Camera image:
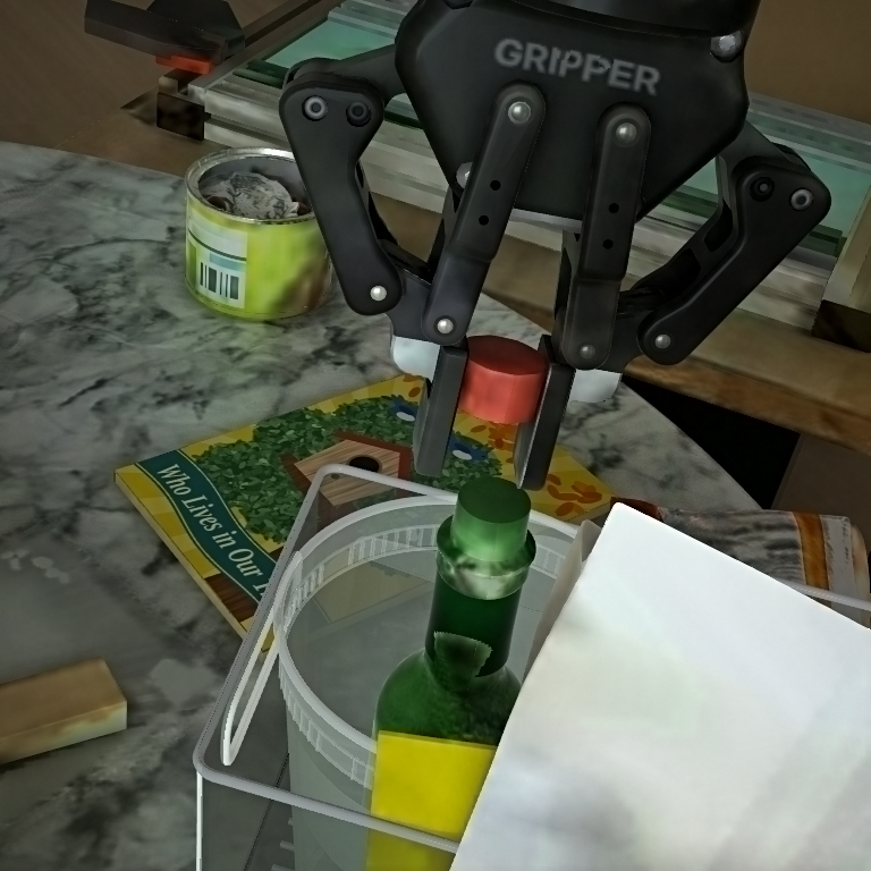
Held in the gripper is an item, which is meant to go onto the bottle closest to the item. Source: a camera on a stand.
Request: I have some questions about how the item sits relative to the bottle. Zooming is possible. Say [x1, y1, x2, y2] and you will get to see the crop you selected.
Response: [360, 280, 660, 580]
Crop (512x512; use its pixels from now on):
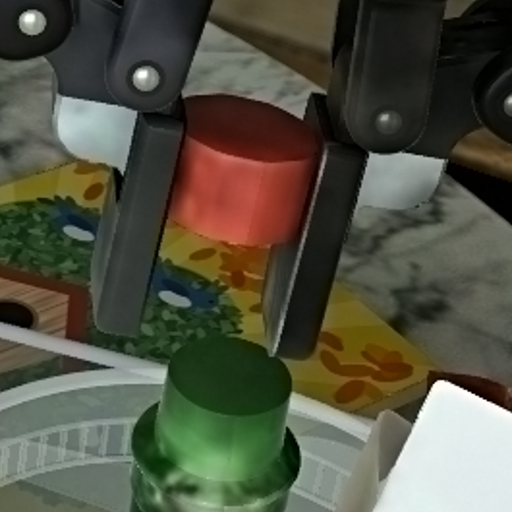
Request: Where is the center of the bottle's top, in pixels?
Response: [230, 374]
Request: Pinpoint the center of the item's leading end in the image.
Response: [226, 210]
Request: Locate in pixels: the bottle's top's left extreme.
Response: [167, 363]
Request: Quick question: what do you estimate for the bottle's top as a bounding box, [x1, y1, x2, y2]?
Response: [168, 335, 292, 416]
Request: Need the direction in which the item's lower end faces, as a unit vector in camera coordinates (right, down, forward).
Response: [-0.20, 0.87, 0.46]
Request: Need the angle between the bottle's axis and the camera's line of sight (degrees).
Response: 51
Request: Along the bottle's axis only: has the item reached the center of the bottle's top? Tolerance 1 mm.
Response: No
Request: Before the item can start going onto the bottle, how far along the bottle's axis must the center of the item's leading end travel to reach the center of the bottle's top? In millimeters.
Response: 29.9 mm
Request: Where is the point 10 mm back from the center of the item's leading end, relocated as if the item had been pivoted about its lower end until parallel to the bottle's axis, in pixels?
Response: [235, 156]
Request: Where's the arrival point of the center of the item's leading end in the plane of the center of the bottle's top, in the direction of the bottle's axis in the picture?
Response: [200, 360]
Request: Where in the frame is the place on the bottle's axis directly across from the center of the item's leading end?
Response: [257, 224]
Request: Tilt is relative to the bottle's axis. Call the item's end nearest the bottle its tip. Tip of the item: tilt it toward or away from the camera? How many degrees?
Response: Away, 9°
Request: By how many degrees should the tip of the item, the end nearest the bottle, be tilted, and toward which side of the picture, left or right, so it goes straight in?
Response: 4° to the right
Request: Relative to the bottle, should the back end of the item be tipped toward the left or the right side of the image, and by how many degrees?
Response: Toward the left side, 4 degrees
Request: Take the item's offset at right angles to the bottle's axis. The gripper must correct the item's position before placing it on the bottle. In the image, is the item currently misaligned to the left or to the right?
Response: To the left
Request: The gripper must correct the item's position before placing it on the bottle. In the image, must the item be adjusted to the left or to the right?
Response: To the right
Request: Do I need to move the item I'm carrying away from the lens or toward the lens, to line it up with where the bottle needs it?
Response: I need to move it toward the lens.
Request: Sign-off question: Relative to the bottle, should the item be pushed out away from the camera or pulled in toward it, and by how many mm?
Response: In toward the camera, 2.3 mm
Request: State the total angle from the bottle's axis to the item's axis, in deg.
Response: 10
